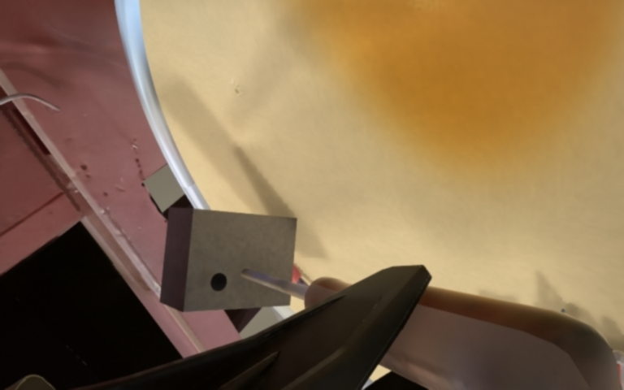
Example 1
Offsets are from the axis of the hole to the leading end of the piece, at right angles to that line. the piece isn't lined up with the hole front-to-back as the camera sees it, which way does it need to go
forward, toward the camera

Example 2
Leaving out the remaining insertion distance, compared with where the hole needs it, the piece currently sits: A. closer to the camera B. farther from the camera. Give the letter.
B

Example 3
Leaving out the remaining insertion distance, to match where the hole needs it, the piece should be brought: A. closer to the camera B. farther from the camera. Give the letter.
A

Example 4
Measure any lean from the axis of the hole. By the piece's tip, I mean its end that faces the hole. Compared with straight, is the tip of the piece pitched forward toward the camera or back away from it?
The tip is pitched back away from the camera.

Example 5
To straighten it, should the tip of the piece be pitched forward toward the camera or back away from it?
The tip should be pitched forward toward the camera.

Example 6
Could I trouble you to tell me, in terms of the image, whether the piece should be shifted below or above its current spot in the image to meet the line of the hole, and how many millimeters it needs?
Below, 6.9 mm
